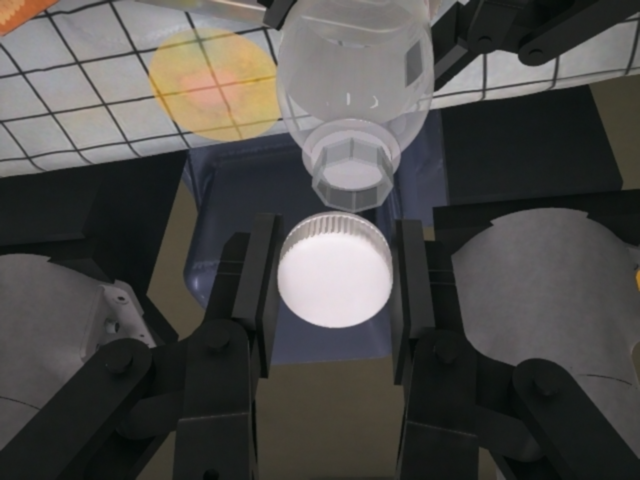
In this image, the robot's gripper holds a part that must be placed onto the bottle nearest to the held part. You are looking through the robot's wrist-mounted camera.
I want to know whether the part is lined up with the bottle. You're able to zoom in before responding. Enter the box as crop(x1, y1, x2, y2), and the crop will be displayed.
crop(220, 60, 500, 340)
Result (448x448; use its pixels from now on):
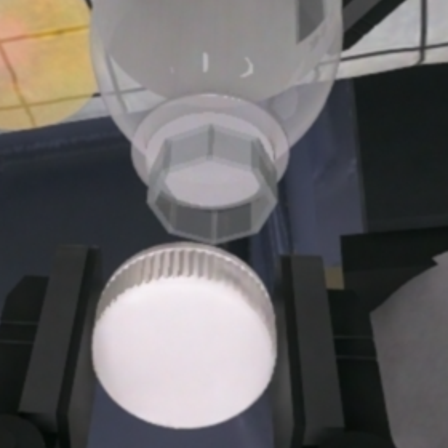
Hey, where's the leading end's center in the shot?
(185, 317)
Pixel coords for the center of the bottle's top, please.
(212, 201)
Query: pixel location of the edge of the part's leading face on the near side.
(188, 240)
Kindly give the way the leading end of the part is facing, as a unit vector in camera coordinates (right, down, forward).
[0.06, -0.51, 0.86]
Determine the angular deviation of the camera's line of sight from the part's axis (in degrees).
33°
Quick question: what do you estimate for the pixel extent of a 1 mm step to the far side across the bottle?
3.7
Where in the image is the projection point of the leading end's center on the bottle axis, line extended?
(207, 325)
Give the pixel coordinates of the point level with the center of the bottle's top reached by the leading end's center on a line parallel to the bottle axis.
(193, 194)
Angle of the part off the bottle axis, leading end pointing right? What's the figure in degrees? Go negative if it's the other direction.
0
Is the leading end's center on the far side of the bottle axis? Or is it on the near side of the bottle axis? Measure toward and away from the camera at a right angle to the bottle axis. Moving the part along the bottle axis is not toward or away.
Near side
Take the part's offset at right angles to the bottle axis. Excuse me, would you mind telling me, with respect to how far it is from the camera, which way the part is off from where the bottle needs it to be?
Too near the camera
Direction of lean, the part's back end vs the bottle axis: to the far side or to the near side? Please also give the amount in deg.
Near side, 21°
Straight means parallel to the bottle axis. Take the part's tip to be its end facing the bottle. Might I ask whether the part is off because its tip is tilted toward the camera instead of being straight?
No
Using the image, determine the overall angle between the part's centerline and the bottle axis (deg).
21°
